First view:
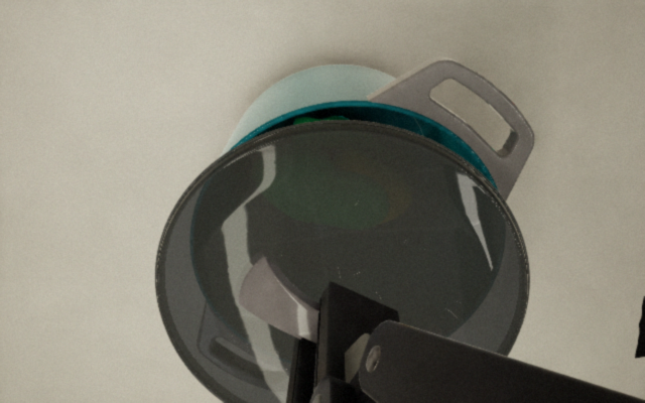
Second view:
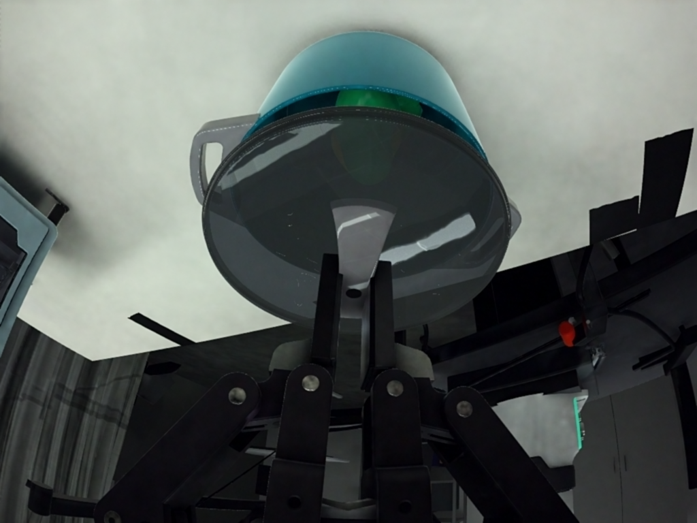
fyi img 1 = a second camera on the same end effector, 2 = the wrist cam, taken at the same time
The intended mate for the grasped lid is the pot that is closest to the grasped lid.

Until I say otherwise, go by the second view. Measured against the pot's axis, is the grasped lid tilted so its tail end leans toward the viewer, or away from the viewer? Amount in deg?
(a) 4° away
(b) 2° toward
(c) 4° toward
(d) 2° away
c

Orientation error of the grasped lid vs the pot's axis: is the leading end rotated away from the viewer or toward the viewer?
Away

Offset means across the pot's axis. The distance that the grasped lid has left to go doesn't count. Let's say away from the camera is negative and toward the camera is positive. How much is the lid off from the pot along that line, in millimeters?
+5 mm

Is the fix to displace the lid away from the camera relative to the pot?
Yes

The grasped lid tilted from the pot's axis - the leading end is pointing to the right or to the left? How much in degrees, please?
Left, 1°
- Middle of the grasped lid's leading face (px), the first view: (339, 298)
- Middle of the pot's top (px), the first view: (348, 256)
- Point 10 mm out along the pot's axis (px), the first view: (350, 273)
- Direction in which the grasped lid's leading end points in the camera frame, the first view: [0.04, -0.40, 0.92]
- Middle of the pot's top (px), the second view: (359, 209)
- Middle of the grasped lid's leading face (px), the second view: (355, 249)
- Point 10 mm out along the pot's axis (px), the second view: (358, 226)
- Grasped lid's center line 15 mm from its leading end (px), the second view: (354, 282)
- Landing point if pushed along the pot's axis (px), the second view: (358, 201)
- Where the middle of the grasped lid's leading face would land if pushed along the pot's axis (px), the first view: (335, 253)
